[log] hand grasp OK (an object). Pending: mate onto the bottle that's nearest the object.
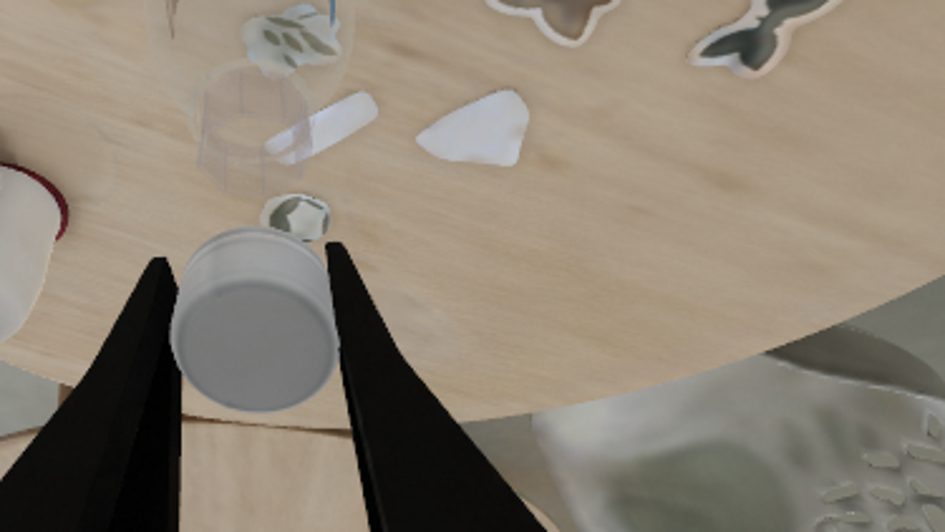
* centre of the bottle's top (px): (253, 157)
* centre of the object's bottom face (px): (255, 286)
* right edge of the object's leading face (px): (329, 288)
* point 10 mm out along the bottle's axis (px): (254, 188)
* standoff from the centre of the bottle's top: 25 mm
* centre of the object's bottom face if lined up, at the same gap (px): (255, 240)
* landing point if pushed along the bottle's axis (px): (253, 203)
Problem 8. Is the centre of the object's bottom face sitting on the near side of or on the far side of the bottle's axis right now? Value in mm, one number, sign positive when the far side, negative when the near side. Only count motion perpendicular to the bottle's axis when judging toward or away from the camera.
15
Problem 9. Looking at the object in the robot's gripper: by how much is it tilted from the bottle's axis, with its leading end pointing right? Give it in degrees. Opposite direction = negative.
1.7
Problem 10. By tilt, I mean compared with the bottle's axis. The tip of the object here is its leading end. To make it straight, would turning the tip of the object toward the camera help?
Yes
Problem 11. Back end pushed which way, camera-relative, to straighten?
Away from the camera.
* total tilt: 20.8°
